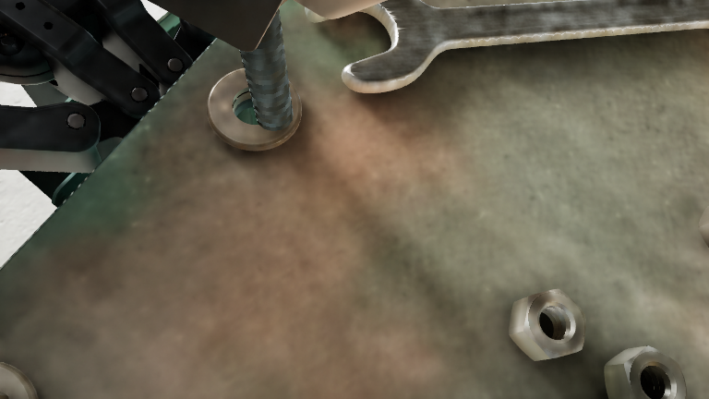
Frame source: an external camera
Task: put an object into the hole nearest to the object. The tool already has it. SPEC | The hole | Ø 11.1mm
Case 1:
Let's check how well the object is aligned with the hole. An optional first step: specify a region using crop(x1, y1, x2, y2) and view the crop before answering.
crop(150, 0, 360, 210)
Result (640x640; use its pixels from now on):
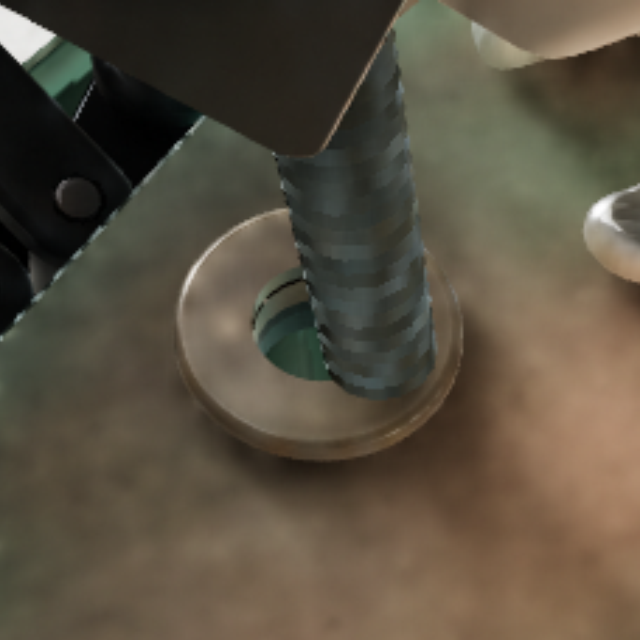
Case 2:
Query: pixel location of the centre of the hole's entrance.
(319, 322)
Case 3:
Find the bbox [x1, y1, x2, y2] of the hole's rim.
[251, 264, 387, 382]
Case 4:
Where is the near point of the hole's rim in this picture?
(317, 382)
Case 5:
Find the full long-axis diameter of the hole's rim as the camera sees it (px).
137 px
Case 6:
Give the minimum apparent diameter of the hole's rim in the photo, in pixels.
117 px
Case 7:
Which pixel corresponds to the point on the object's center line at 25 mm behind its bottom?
(340, 141)
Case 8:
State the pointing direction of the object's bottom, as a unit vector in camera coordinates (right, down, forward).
[-0.03, 0.44, 0.90]
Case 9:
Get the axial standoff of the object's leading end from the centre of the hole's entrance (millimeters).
2.9 mm
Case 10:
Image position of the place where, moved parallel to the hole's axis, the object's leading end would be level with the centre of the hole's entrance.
(380, 375)
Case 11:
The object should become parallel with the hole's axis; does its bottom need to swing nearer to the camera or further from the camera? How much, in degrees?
further, 5°
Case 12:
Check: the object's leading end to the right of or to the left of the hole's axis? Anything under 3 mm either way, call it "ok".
right
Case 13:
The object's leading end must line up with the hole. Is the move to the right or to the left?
left
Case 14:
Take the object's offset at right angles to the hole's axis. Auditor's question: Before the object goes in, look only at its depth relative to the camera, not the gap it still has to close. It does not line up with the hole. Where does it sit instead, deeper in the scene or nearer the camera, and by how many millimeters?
Nearer the camera, 4.7 mm
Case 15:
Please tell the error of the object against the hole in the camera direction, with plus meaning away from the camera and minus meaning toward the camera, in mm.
-4.7 mm
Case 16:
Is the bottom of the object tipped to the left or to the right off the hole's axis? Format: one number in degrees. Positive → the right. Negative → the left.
8
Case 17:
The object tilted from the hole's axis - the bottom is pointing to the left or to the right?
right
